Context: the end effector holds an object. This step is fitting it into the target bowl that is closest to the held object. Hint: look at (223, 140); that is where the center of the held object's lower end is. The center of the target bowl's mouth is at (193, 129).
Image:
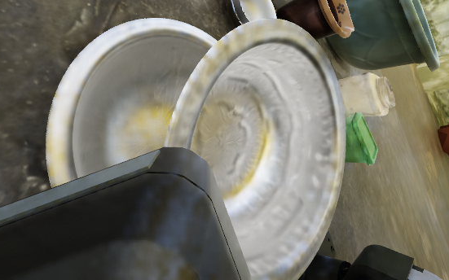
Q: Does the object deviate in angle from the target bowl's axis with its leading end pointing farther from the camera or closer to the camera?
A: farther
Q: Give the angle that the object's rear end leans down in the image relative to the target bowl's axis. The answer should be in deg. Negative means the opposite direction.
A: +13.3
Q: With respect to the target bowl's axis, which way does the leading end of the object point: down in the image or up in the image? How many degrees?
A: up, 13.3°
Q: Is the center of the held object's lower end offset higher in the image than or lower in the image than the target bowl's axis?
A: lower
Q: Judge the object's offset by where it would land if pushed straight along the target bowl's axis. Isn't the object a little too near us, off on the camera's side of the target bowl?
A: No
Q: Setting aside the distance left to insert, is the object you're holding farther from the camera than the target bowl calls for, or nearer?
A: Farther
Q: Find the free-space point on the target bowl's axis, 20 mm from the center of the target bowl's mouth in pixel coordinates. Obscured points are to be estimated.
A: (207, 126)
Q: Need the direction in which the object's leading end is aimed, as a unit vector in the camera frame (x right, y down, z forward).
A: [-0.65, 0.02, 0.76]
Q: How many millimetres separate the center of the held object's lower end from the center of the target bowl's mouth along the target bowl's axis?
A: 32.9 mm
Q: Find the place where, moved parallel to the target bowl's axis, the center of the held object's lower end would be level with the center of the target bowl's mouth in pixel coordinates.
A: (199, 143)
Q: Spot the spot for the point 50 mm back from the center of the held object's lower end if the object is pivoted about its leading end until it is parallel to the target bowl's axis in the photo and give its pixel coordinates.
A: (271, 133)
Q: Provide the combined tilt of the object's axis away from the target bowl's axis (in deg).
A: 14.1°
